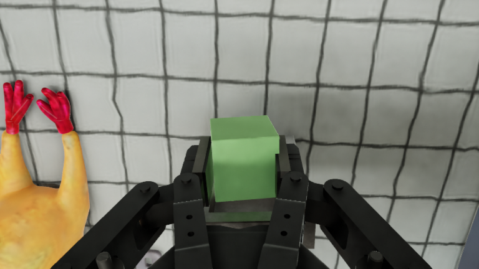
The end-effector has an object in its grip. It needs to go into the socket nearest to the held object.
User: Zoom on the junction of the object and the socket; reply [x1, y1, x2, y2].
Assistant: [150, 90, 290, 230]
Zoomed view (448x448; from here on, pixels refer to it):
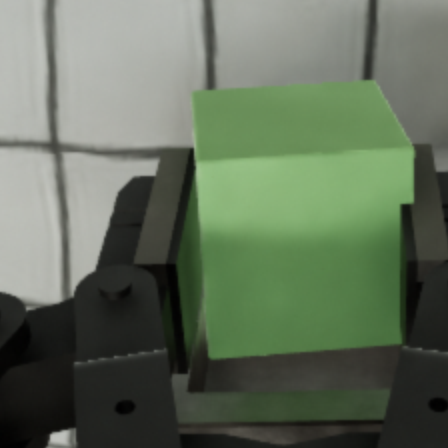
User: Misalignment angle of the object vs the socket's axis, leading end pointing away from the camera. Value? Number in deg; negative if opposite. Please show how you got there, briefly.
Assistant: If it were straight, the object would be seen about 58° from end-on
It's seen about 62° from end-on
Its tail end leans 62 - 58 = 4° further from the camera, so its leading end points nearer to the camera
Answer: -4
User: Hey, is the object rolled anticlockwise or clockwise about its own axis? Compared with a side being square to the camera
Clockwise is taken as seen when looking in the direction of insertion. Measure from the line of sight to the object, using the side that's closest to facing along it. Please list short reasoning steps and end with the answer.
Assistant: Across its leading end, its midline runs from (204, 307) to (393, 293)
Square to the camera, that would run from (204, 303) to (394, 297)
So it's rolled about 5° anticlockwise
Answer: anticlockwise
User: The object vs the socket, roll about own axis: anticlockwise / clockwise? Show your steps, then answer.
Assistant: Across its leading end, its midline runs from (204, 307) to (393, 293)
Matched to the socket, that would run from (205, 301) to (394, 299)
So it's rolled about 7° anticlockwise
Answer: anticlockwise
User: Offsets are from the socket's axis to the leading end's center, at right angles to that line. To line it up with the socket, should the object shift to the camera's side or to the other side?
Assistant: the other side
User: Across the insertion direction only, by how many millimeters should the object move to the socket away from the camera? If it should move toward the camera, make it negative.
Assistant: +3.9 mm
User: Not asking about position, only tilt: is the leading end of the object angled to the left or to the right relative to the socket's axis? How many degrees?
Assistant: 1° left
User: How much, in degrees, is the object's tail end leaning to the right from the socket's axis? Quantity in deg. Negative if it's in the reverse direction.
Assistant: +1
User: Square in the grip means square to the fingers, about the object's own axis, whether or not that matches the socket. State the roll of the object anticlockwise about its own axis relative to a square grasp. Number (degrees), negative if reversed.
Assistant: +8
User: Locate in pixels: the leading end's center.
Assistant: (299, 300)
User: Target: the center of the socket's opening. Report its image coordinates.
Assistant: (299, 325)
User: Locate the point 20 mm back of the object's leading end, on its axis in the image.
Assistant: (296, 199)
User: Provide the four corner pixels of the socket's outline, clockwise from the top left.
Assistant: (207, 271), (395, 267), (409, 388), (186, 393)
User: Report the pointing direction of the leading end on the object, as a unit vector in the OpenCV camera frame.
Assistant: [0.03, 0.94, 0.35]
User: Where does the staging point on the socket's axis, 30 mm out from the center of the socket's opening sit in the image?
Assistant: (292, 182)
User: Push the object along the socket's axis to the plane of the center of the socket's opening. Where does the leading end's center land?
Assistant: (301, 336)
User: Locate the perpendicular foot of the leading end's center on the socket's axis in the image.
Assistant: (297, 289)
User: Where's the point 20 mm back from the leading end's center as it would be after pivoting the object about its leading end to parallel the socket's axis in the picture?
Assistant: (295, 203)
